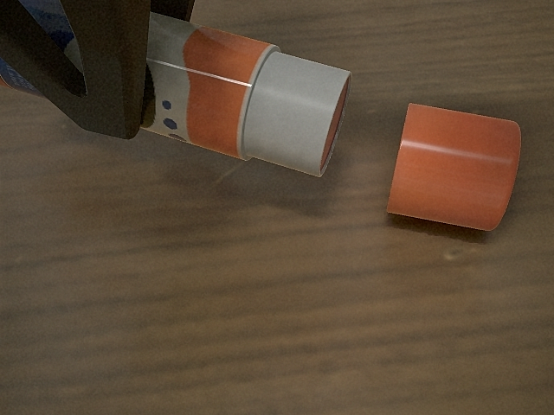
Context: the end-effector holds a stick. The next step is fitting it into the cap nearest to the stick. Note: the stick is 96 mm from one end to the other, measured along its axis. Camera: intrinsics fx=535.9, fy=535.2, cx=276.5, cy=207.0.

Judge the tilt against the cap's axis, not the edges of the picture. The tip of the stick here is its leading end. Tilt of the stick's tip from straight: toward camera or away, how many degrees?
Away, 2°

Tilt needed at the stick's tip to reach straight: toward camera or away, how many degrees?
Toward, 2°

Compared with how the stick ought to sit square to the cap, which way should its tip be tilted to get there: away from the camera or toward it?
Toward it

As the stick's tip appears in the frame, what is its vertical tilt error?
Tip tilted down

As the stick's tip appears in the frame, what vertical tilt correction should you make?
Tip tilted up

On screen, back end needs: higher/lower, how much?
Lower, 6°

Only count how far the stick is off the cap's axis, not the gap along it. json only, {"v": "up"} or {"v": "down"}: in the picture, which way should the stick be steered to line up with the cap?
{"v": "down"}
